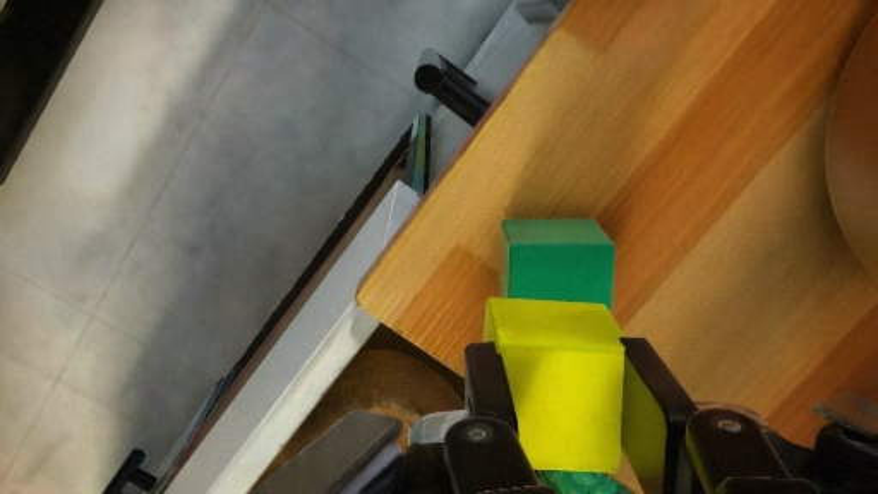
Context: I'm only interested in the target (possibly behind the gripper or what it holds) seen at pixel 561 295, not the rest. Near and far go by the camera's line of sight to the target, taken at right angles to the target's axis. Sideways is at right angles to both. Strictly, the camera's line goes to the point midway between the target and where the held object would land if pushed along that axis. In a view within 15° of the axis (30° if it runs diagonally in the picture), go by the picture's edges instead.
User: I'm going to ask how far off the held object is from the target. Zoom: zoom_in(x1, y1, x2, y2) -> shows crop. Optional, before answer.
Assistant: zoom_in(410, 150, 700, 440)
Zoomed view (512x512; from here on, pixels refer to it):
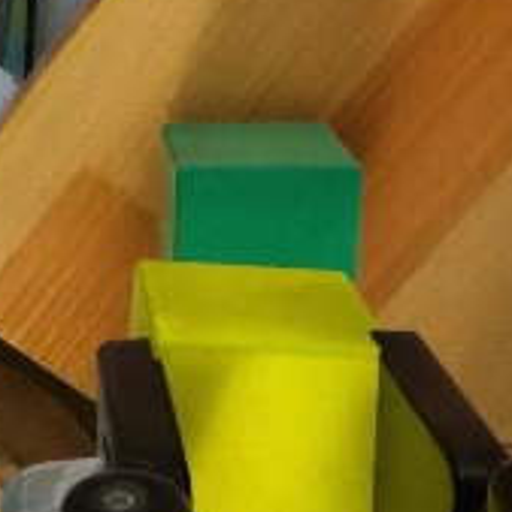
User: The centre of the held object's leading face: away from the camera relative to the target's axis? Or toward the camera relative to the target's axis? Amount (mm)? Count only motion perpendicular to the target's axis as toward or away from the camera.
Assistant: Away, 2.3 mm
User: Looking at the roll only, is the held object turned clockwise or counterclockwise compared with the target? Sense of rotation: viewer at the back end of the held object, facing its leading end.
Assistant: Clockwise
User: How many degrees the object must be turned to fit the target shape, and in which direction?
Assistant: 4.2° counterclockwise
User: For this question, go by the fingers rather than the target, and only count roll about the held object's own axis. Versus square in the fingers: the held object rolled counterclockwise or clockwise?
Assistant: Clockwise
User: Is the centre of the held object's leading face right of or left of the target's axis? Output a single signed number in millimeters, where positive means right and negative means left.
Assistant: -10.8
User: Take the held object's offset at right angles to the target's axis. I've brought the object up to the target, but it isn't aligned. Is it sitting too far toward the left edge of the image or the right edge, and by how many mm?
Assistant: The left edge, 10.8 mm
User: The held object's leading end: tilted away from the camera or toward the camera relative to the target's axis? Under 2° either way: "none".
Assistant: none
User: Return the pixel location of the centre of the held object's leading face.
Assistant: [229, 360]
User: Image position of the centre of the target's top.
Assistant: [267, 256]
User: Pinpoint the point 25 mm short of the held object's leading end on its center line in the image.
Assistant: [260, 443]
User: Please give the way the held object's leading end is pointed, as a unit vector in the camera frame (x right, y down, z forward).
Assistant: [-0.02, -0.28, 0.96]
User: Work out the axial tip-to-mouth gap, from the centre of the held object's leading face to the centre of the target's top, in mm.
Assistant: 25.6 mm
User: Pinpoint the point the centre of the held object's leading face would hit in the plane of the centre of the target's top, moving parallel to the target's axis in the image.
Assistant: [207, 292]
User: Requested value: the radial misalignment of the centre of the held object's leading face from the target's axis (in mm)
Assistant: 11.0 mm
